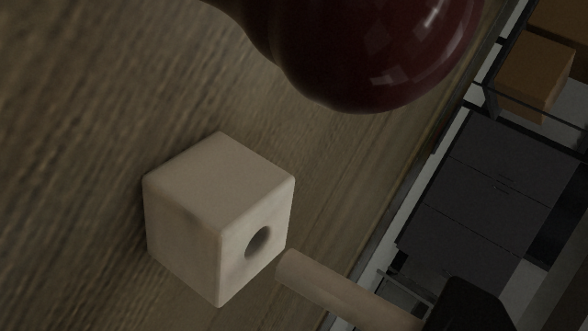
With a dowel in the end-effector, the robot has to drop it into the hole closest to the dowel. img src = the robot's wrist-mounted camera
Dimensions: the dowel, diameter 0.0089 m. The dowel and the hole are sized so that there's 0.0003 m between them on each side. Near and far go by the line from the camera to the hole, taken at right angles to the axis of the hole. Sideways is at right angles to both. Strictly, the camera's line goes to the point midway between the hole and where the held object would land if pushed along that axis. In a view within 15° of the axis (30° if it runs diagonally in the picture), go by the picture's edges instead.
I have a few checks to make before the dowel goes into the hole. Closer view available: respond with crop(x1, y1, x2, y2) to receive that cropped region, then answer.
crop(160, 81, 410, 331)
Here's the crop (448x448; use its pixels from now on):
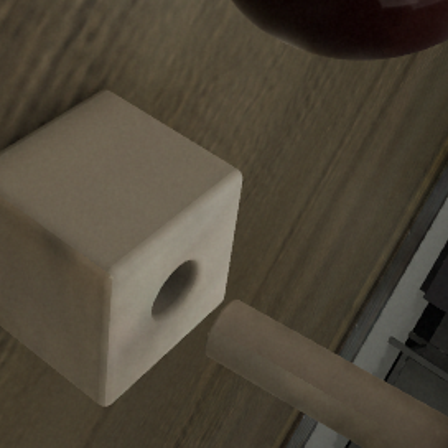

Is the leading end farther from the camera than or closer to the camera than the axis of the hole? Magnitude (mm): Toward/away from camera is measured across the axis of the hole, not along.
closer, 3.4 mm

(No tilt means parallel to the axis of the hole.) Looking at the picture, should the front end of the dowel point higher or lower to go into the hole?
higher

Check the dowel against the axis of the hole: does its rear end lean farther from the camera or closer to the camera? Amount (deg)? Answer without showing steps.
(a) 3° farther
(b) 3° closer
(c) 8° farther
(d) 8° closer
a

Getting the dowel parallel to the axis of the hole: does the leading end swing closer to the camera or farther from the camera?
farther
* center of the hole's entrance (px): [177, 291]
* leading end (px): [220, 326]
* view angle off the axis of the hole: 68°
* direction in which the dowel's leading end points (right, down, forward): [-0.84, -0.42, 0.34]
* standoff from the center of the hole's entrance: 9.8 mm
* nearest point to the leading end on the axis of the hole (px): [229, 328]
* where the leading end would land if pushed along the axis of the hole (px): [168, 289]
